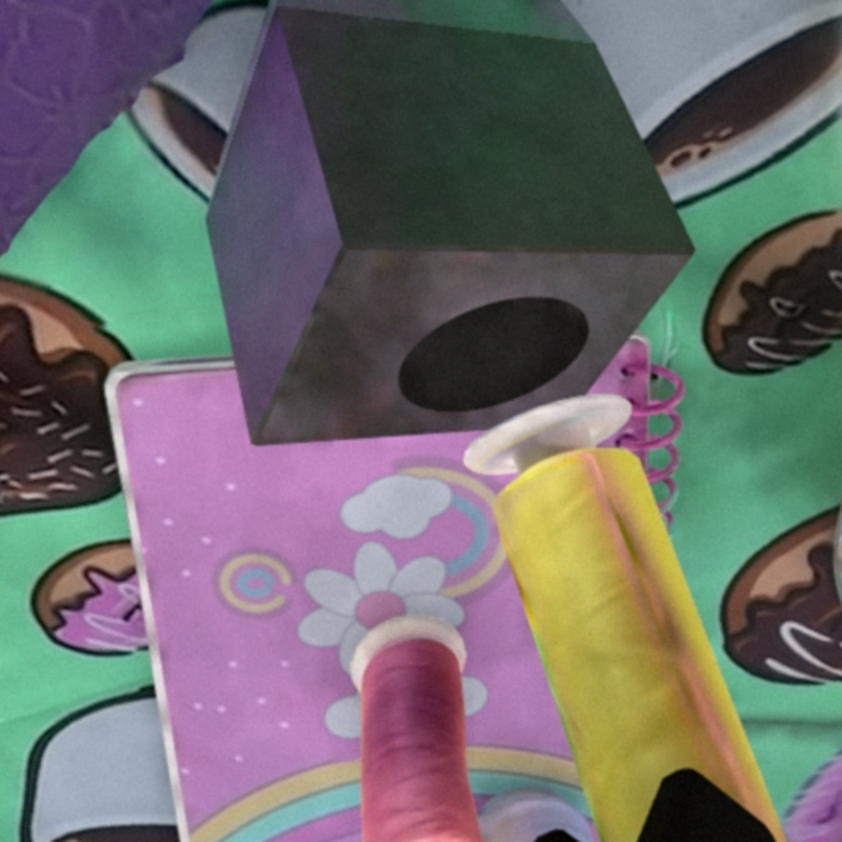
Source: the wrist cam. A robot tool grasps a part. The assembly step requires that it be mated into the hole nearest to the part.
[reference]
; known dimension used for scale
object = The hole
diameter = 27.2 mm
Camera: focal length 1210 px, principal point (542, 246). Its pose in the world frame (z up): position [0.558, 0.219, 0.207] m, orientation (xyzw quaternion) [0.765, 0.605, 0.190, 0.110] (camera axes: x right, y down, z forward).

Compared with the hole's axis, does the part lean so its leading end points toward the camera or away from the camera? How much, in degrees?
8 degrees toward

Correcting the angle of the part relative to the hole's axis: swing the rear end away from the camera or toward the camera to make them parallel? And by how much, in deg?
8 degrees toward

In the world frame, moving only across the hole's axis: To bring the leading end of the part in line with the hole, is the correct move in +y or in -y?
-y

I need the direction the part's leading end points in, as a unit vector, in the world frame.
[-0.63, -0.08, -0.77]

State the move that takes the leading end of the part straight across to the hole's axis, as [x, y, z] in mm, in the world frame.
[0.0, -3.2, 0.3]

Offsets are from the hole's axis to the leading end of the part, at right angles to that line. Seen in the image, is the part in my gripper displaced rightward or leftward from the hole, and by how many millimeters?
Rightward, 3.2 mm

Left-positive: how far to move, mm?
3.2 mm

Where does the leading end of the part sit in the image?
(546, 430)

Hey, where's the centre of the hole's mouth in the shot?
(494, 357)

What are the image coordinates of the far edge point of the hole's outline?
(511, 400)

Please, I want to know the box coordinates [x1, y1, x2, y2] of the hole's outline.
[398, 296, 588, 411]

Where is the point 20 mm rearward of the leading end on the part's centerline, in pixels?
(598, 578)

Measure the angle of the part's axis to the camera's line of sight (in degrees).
73

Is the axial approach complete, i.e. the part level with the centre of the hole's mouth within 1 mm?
No

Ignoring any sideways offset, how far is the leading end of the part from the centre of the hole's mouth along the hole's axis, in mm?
12.7 mm

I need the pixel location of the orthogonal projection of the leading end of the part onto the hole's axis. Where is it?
(522, 438)

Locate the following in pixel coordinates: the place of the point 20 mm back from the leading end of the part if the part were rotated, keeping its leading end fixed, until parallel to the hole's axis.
(597, 572)

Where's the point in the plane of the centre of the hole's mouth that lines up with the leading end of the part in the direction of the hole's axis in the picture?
(517, 350)
